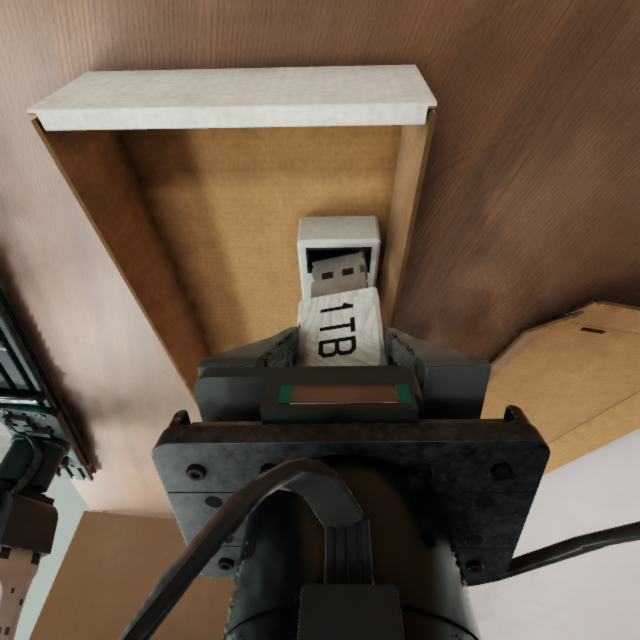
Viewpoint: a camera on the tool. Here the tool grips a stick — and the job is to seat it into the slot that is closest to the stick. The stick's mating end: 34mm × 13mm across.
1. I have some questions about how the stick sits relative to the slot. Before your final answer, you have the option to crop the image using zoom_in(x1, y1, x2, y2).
zoom_in(270, 200, 460, 390)
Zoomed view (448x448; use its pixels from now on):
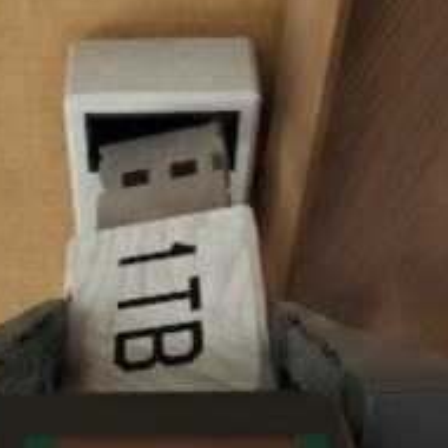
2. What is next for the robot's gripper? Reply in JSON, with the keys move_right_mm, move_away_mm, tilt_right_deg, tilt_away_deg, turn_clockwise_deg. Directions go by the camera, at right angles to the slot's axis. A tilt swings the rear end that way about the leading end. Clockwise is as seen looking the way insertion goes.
{"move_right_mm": -0.6, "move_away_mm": -0.1, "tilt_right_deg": 0, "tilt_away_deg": 0, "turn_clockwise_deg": 14}
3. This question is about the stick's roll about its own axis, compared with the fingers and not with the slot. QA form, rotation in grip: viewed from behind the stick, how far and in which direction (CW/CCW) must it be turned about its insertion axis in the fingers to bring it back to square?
12° CW
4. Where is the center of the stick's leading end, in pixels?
(163, 148)
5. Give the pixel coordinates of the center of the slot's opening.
(161, 143)
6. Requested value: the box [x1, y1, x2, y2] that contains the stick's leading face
[100, 119, 226, 175]
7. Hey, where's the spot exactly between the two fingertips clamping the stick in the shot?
(168, 325)
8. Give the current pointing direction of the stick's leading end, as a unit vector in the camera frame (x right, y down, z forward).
[0.02, -0.75, 0.66]
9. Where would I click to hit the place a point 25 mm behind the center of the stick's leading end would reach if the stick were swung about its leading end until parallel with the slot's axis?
(165, 209)
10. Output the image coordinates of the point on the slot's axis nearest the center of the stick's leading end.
(161, 148)
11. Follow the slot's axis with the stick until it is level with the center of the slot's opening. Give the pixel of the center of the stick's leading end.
(163, 143)
